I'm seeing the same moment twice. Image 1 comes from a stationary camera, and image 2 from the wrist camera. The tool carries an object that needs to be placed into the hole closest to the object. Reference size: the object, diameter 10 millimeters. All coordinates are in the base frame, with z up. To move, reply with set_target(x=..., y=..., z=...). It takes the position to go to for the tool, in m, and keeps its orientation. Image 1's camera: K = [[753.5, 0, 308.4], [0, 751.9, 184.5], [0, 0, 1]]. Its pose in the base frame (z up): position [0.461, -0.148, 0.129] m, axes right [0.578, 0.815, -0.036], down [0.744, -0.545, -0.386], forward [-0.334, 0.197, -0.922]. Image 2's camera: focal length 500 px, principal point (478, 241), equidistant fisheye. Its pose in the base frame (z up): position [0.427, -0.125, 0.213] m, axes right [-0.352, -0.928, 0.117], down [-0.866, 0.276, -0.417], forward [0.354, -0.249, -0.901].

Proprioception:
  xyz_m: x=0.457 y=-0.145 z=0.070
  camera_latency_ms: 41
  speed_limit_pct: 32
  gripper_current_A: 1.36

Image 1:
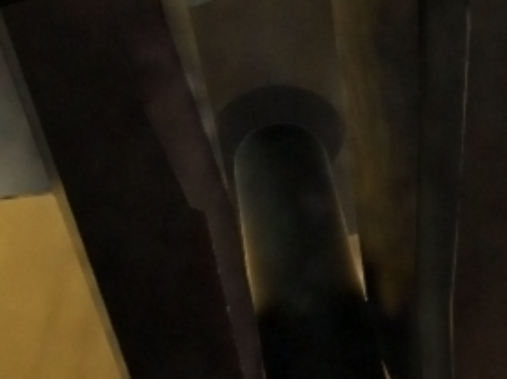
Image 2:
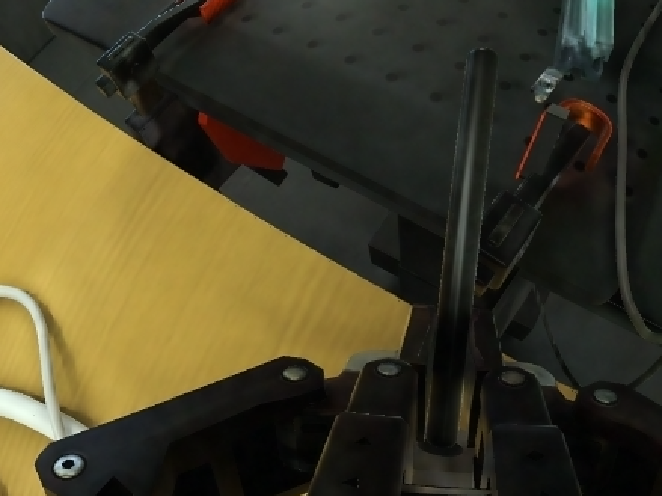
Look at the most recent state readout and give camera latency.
41 ms
